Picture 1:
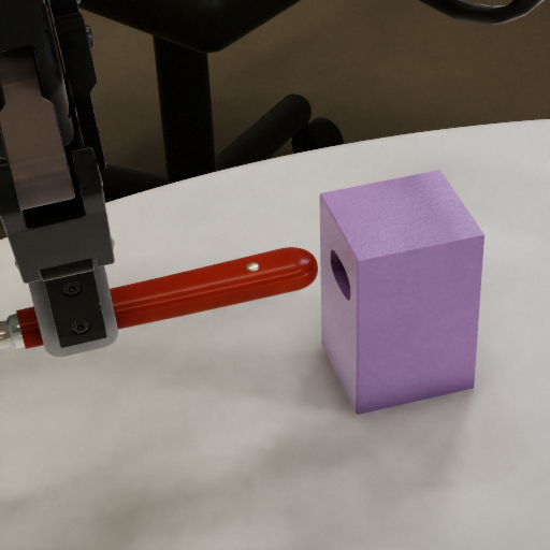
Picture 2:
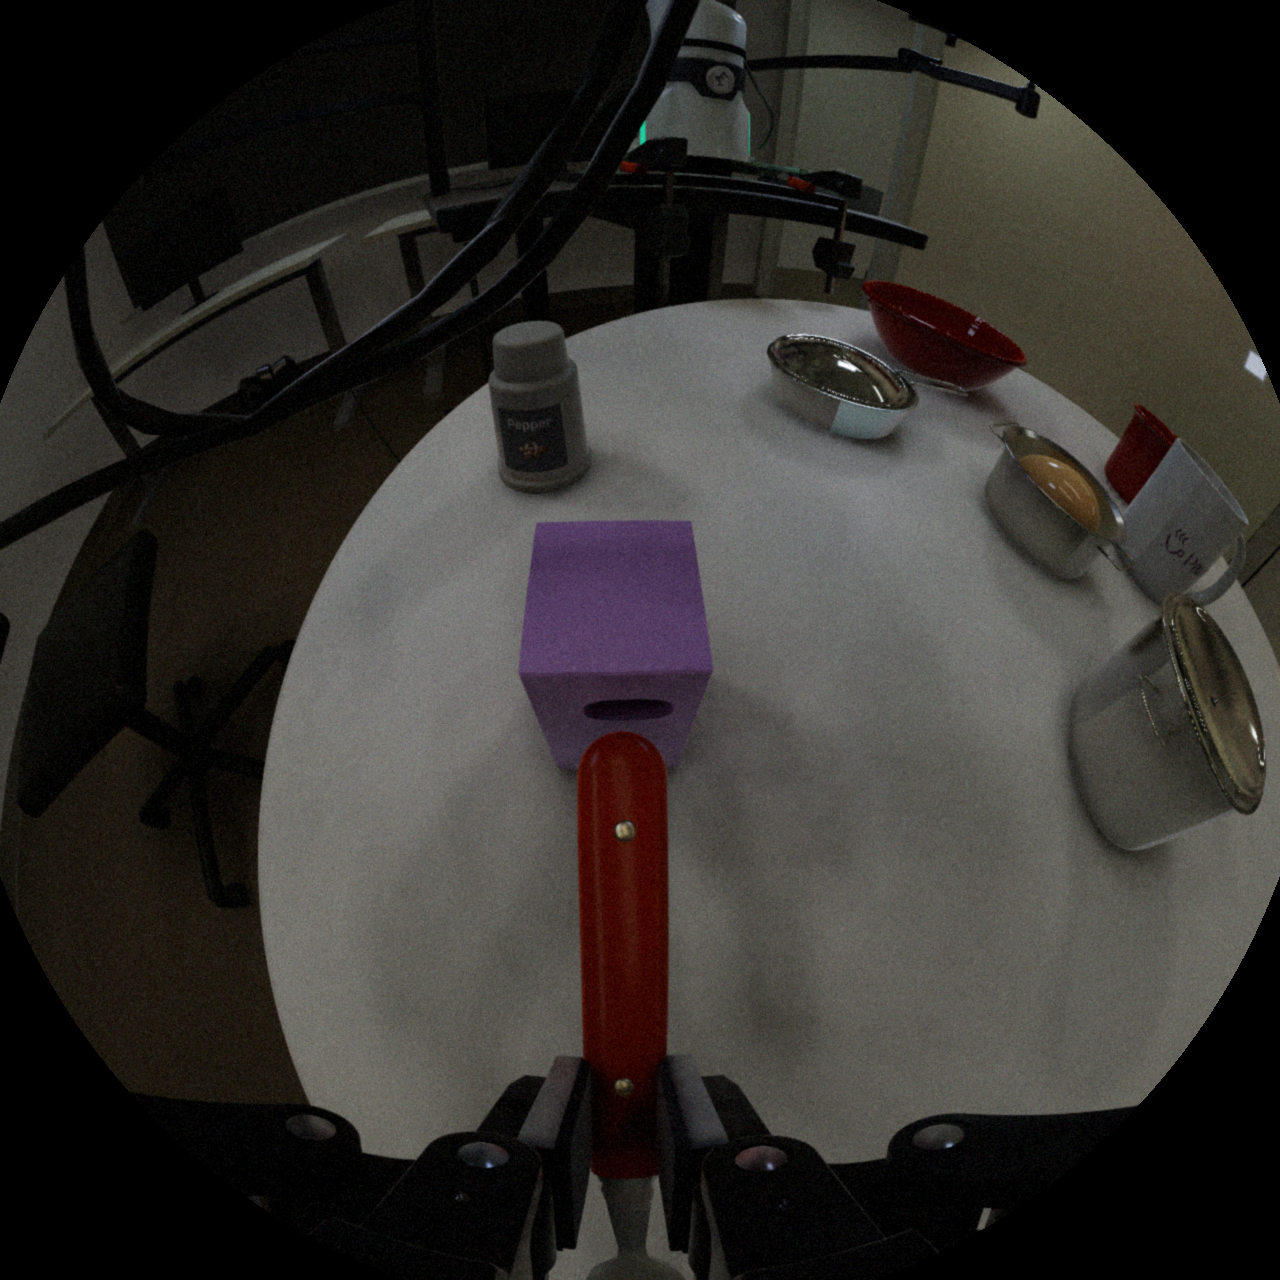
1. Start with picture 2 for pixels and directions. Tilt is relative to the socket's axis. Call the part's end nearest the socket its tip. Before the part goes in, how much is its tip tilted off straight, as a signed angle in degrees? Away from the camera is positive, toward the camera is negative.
-4°
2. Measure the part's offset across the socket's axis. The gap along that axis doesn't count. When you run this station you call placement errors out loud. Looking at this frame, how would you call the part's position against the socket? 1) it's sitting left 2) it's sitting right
1
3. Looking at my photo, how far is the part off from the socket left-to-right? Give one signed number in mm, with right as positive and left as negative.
-1.6 mm
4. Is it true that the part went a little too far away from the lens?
No
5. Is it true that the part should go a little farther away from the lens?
Yes
